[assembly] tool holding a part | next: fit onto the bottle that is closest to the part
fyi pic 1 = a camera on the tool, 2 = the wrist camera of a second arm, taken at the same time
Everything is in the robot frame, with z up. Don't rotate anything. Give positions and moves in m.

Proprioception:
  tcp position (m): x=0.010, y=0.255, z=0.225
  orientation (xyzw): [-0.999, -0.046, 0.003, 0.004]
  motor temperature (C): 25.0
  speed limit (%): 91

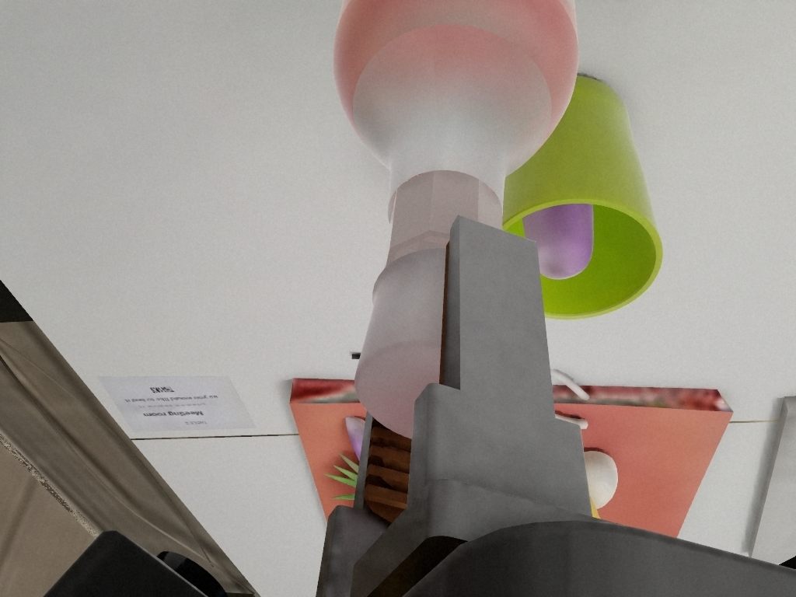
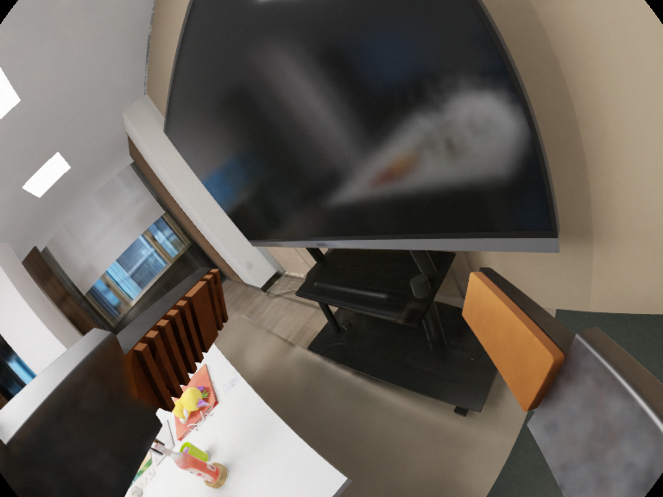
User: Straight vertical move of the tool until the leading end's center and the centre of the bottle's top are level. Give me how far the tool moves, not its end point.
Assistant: x=0.000, y=0.000, z=-0.009

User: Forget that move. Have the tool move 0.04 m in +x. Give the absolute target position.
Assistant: x=0.050, y=0.255, z=0.225
